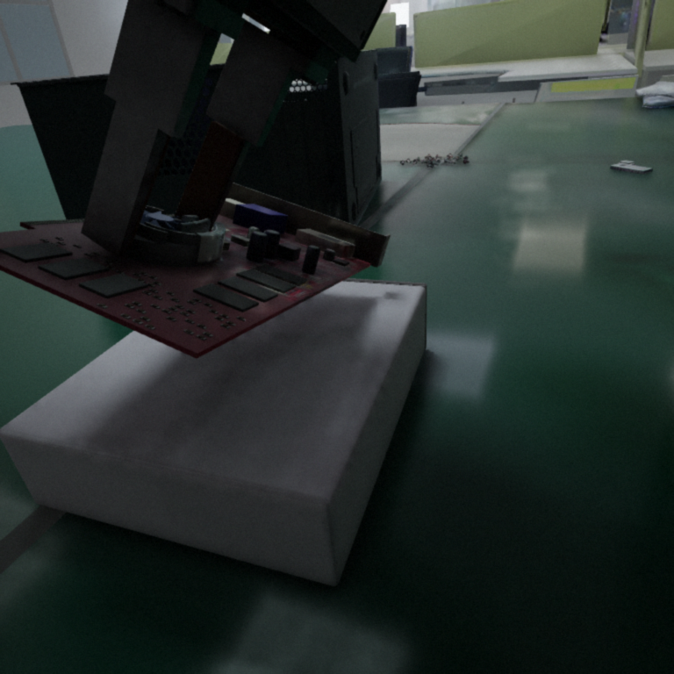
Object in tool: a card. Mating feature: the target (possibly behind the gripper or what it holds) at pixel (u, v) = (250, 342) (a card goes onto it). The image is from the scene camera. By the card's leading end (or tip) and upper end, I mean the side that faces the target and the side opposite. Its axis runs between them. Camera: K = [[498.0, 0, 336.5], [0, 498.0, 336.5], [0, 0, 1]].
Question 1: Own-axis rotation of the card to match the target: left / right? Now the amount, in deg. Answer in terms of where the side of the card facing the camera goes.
Right, 1 deg
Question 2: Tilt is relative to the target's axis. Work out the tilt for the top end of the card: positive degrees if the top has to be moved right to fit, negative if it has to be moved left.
-21°
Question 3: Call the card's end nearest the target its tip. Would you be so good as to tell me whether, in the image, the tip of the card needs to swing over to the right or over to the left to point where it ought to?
It needs to swing 21° over to the right.
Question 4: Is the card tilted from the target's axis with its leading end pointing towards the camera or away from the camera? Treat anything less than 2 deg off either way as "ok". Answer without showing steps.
ok
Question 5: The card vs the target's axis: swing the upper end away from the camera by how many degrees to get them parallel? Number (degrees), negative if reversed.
-1
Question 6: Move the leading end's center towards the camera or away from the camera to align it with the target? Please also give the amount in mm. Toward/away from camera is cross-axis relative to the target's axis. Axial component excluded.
Away, 3.4 mm
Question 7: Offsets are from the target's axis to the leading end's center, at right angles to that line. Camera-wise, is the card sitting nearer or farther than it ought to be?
nearer
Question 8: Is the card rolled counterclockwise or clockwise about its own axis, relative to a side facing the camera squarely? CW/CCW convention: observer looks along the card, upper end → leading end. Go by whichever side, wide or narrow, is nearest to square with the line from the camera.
Clockwise
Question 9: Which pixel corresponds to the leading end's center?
[215, 254]
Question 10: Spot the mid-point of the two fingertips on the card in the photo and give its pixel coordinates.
[153, 232]
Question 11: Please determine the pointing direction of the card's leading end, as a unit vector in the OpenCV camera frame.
[-0.26, 0.89, 0.38]
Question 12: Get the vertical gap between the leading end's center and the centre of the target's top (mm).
49.0 mm
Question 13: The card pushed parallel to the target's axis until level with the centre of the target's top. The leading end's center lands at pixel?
[235, 348]
